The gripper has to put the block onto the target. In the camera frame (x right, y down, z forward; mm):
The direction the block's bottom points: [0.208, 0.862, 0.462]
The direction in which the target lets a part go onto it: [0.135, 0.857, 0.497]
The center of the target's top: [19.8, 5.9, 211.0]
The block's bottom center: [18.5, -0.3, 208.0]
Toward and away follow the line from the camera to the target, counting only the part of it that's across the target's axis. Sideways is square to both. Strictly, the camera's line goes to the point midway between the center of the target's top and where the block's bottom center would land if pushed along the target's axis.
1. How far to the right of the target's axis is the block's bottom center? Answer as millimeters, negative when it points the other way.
-0.4

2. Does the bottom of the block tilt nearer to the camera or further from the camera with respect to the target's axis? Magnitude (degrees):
2 degrees nearer

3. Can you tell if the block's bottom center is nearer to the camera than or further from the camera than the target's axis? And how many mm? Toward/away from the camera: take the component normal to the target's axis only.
0.4 mm further

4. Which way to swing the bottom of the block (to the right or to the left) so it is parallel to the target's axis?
left
